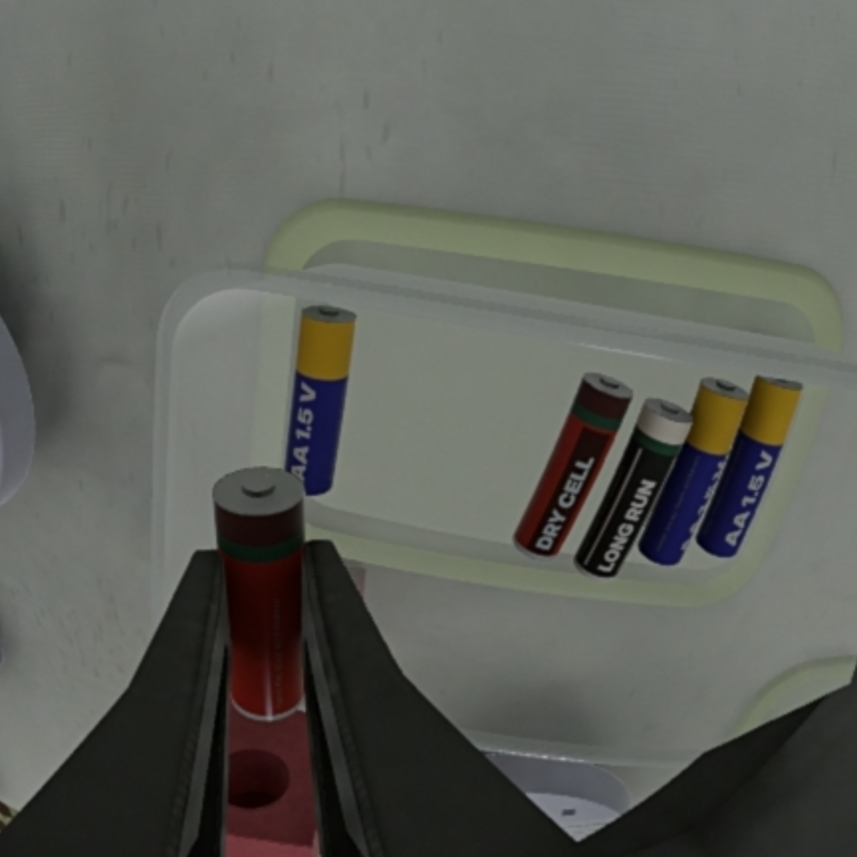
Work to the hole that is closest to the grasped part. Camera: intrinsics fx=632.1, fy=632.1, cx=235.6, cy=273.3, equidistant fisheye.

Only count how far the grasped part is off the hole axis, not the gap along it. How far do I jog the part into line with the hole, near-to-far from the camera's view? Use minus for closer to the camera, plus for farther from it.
-2.7 mm
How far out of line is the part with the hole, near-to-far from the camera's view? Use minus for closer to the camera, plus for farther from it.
+2.7 mm
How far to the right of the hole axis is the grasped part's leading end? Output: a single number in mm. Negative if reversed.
4.3
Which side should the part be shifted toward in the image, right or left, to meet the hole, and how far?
Left, 4.3 mm
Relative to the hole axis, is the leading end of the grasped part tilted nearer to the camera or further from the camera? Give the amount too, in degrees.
1 deg further
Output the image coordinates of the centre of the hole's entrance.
(250, 777)
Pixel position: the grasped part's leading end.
(267, 694)
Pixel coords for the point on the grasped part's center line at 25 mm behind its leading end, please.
(263, 604)
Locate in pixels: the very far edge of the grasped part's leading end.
(265, 668)
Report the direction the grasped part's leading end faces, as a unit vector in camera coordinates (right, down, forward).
[0.05, 0.97, 0.22]
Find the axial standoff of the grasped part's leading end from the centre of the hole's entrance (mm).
26.9
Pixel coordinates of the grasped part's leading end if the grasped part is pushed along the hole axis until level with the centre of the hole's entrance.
(270, 767)
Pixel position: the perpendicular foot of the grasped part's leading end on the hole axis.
(245, 705)
